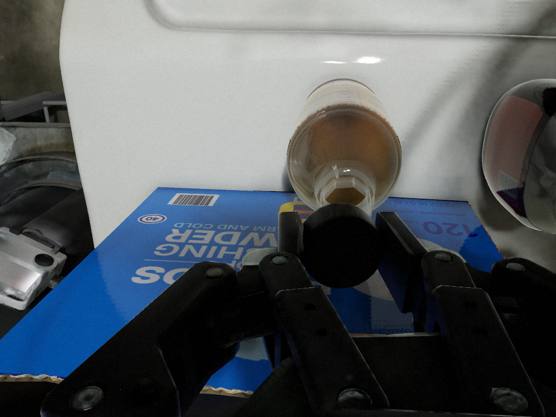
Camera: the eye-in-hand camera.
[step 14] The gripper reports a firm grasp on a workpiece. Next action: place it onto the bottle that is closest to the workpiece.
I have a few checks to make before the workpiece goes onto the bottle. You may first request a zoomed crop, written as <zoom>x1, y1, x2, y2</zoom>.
<zoom>260, 110, 450, 300</zoom>
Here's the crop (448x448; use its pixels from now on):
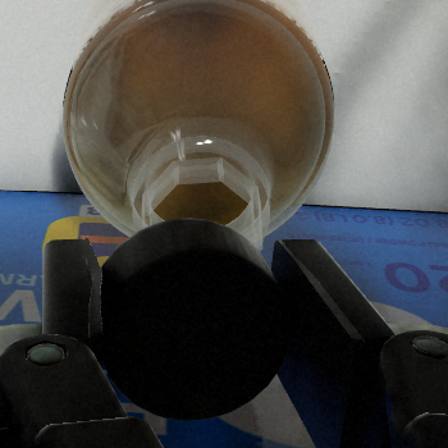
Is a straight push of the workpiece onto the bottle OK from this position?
Not yet. Swing the workpiece's rear end 10.1 degrees left and 2.7 degrees away from the camera, pivoting on its leading end. Move the workpiece 4 mm right and 4 mm away from the camera. Then slide it straight on.
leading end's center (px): (181, 304)
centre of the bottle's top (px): (202, 231)
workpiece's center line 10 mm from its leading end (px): (193, 331)
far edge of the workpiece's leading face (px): (184, 385)
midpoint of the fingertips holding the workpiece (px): (178, 290)
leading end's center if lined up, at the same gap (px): (206, 323)
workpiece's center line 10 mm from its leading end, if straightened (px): (181, 334)
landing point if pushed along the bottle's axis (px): (181, 214)
